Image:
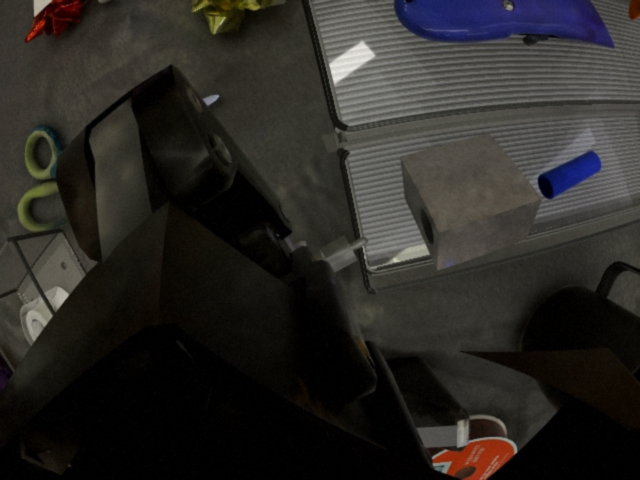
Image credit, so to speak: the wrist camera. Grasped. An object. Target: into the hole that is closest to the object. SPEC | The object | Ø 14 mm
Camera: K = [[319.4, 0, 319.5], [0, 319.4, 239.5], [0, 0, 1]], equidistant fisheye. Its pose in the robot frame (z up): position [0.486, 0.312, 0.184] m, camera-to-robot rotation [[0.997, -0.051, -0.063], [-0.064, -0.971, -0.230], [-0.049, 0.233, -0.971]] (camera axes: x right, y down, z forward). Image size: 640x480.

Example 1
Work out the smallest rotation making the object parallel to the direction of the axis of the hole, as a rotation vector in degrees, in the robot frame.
[2, -6, -10]
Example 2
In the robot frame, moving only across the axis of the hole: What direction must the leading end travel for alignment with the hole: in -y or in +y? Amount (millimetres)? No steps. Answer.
3.1 mm -y
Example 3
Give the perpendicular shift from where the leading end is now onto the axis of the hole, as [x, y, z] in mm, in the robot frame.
[0.8, -3.1, -2.3]
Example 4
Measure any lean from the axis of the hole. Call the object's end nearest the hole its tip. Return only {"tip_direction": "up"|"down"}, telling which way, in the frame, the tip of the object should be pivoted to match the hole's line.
{"tip_direction": "down"}
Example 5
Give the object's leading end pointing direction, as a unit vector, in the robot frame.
[0.90, 0.41, -0.11]
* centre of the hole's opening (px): [426, 226]
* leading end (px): [367, 238]
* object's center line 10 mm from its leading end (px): [347, 249]
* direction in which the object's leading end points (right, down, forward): [0.88, -0.47, -0.04]
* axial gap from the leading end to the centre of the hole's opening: 27.6 mm
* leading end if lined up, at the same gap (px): [368, 244]
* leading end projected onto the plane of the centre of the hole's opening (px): [426, 220]
